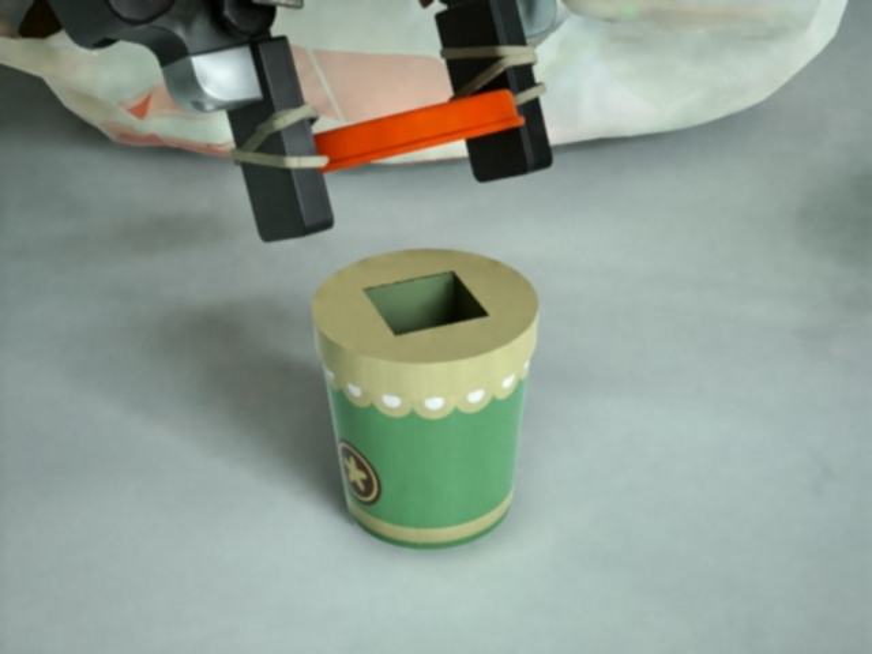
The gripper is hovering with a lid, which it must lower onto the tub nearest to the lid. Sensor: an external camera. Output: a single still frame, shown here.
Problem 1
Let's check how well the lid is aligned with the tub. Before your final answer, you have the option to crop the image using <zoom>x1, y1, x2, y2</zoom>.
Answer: <zoom>130, 0, 670, 540</zoom>
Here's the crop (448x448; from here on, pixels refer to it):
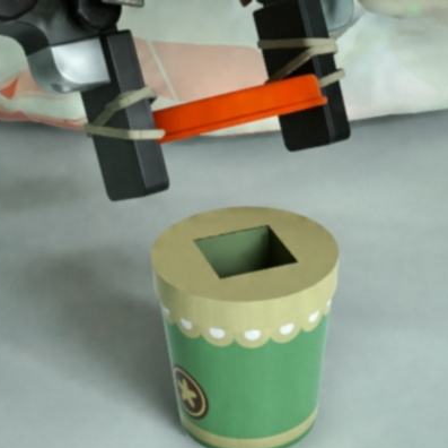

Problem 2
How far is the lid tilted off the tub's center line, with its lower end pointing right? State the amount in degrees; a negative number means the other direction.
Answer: 12

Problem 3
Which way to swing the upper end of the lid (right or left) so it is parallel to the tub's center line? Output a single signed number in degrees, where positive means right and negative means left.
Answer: 12

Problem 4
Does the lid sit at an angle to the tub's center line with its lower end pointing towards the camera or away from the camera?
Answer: towards

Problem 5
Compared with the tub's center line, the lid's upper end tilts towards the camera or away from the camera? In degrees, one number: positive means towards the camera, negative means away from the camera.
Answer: -24

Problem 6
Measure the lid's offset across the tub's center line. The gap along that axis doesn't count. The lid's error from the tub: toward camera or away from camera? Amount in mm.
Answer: Away from camera, 14.1 mm.

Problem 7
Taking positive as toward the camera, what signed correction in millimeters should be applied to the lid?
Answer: +14.1 mm
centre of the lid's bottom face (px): (224, 127)
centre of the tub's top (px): (244, 250)
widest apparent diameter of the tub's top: 186 px
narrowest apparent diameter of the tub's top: 94 px
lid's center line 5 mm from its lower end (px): (219, 107)
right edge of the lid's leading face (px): (327, 102)
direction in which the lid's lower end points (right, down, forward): [0.23, 0.96, 0.13]
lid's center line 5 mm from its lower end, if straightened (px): (224, 108)
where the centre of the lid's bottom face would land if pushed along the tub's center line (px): (227, 223)
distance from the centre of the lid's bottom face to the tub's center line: 14.7 mm
